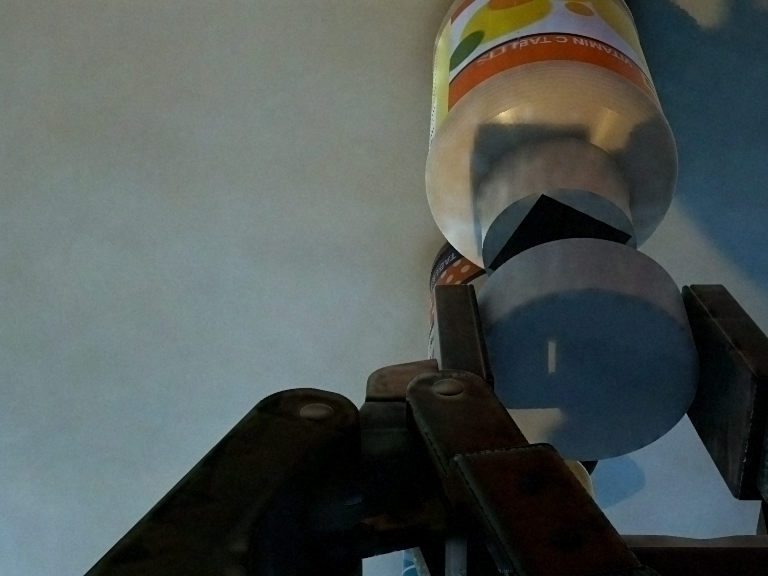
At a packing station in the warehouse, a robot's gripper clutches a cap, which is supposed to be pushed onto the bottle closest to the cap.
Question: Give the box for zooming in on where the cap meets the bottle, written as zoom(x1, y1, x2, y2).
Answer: zoom(420, 180, 730, 490)
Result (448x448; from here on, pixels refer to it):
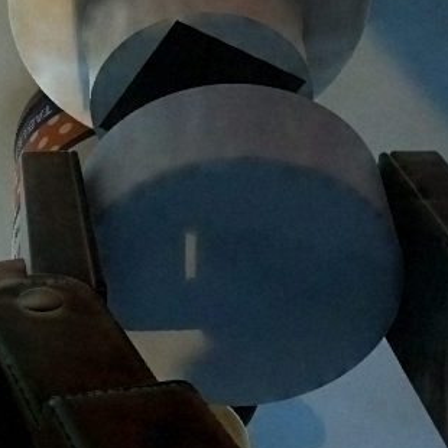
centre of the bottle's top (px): [200, 105]
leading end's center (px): [225, 212]
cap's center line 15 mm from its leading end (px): [233, 289]
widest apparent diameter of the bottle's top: 224 px
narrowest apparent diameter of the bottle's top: 175 px
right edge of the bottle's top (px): [313, 89]
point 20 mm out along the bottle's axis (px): [212, 197]
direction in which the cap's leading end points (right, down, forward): [0.10, -0.58, 0.81]
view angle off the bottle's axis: 37.3°
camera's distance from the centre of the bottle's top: 19.2 cm
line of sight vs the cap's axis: 37.7°
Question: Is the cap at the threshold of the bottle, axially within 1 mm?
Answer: no
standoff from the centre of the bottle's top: 21.2 mm
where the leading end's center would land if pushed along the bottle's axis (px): [212, 113]
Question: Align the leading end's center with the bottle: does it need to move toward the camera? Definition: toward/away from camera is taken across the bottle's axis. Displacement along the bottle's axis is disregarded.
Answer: yes
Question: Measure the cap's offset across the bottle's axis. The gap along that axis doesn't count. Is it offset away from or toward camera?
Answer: Away
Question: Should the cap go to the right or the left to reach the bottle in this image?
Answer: The left
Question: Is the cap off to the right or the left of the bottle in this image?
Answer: The right
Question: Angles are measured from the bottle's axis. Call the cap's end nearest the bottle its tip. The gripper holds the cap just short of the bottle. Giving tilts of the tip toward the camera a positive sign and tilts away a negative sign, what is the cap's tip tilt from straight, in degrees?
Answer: -4.2°
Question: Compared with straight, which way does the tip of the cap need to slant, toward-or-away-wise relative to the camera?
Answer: Toward the camera
